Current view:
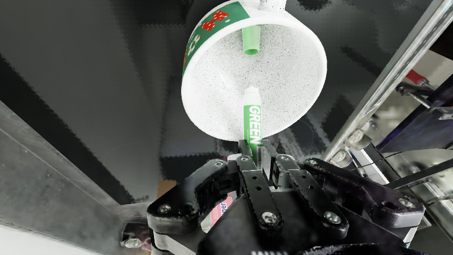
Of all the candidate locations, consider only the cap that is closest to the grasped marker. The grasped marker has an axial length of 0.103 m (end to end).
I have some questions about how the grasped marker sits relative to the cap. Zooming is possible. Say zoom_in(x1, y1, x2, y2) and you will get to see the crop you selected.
zoom_in(170, 30, 300, 160)
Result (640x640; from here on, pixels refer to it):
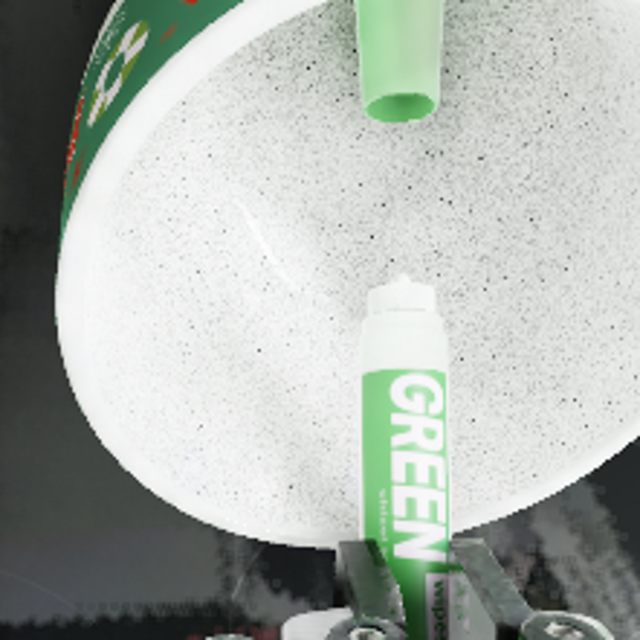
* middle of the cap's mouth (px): [400, 108]
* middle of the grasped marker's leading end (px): [401, 274]
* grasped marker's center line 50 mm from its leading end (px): [404, 521]
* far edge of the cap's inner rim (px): [400, 122]
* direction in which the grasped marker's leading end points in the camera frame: [0.00, -1.00, 0.08]
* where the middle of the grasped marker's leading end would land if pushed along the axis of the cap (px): [400, 98]

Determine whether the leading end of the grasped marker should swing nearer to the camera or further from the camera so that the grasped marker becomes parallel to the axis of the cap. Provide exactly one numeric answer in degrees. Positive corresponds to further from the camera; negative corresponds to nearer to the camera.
-5

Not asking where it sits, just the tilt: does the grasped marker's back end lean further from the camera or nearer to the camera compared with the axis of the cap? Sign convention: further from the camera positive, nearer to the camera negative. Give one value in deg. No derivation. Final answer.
-5

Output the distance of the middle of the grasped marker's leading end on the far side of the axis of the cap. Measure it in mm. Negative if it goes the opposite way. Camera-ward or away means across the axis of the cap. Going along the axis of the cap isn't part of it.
-4.8

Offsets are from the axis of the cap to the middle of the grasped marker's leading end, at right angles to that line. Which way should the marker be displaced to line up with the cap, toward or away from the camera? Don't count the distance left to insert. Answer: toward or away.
away
